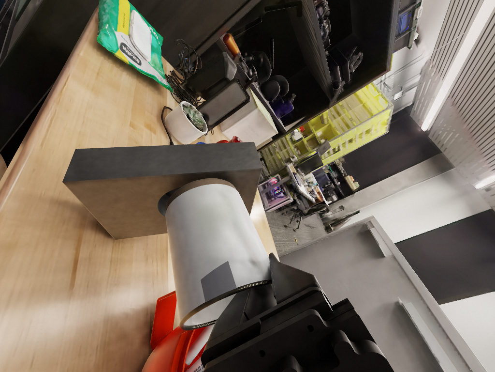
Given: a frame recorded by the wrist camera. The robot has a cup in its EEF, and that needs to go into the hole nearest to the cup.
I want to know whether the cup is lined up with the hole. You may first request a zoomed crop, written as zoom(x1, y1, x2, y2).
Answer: zoom(80, 112, 340, 372)
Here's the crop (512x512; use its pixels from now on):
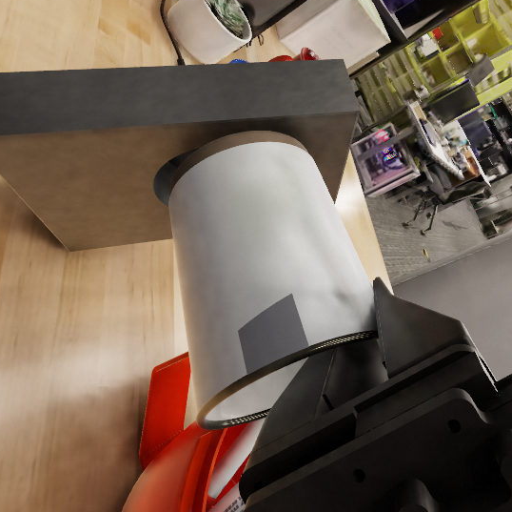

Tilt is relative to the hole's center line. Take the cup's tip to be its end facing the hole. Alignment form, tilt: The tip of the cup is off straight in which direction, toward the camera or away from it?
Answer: The tip is off straight by 5° away from the camera.

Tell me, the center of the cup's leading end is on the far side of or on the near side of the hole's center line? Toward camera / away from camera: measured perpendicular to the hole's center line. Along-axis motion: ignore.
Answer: near side

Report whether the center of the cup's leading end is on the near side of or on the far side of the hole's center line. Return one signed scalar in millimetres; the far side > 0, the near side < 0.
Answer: -19.6

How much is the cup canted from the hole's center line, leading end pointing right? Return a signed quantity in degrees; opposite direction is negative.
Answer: -9

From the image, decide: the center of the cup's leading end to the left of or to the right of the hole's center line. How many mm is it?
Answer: right, 8.8 mm

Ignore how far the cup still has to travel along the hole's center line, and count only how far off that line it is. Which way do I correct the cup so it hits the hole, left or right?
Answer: left

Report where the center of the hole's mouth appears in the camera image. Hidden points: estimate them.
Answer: (225, 184)

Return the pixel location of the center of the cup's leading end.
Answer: (242, 177)

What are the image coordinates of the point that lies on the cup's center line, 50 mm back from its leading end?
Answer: (269, 267)

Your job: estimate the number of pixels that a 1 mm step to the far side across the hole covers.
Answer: 1.0

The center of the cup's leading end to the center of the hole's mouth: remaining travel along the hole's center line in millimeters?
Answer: 9.0 mm

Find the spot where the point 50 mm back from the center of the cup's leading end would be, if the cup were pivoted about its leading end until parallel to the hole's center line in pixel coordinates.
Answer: (251, 275)

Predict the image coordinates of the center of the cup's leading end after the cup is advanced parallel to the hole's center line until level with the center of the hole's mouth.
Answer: (241, 162)
